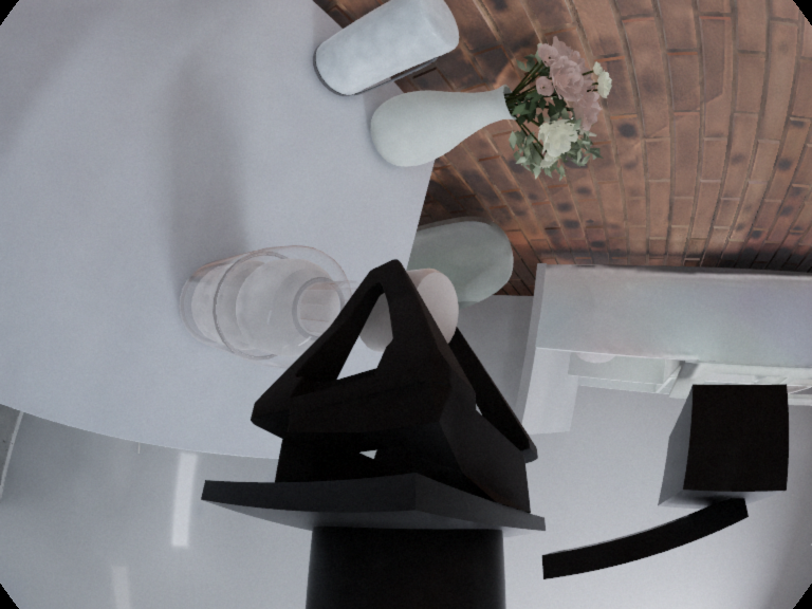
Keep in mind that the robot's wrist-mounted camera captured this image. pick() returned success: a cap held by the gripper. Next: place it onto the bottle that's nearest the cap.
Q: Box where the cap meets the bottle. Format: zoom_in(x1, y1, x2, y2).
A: zoom_in(290, 210, 510, 430)
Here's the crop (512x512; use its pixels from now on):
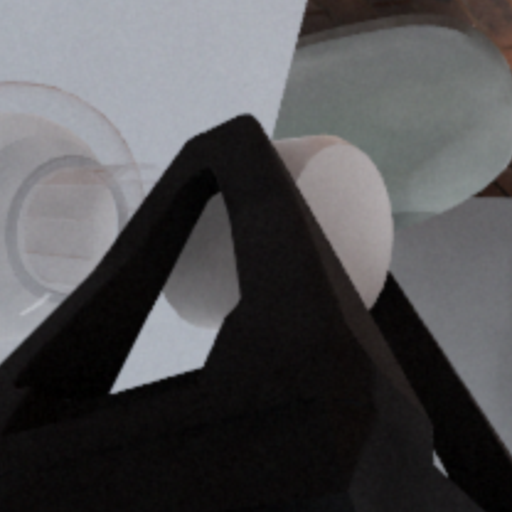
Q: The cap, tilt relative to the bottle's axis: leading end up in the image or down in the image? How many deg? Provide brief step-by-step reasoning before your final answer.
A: Leading end at (222, 239)
20 mm back along its center line: (302, 237)
If it were straight, that would be at (303, 244)
The difference has a component of 6.6 px up in the image
At about 5.48 px/mm, that's 6.6 / 5.48 = 1.2 mm
Its tail end leans asin(1.2 / 20) = 3° that way, so its leading end points down in the image
Answer: 3° down
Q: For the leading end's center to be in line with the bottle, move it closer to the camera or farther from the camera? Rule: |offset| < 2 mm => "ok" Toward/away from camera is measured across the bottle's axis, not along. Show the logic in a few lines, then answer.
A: Leading end at (222, 239), bottle at (143, 233)
Gap along the axis ≈ 27.4 mm
Pushed straight on, it lands at (131, 232)
Its miss has a component of 12.3 px closer to the camera
Scale that way ≈ 3.3 px/mm
Offset = 12.3 / 3.3 = 3.7 mm
Answer: farther
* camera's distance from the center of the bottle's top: 17.9 cm
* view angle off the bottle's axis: 42°
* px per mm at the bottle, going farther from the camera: 3.3
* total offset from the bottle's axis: 3.7 mm
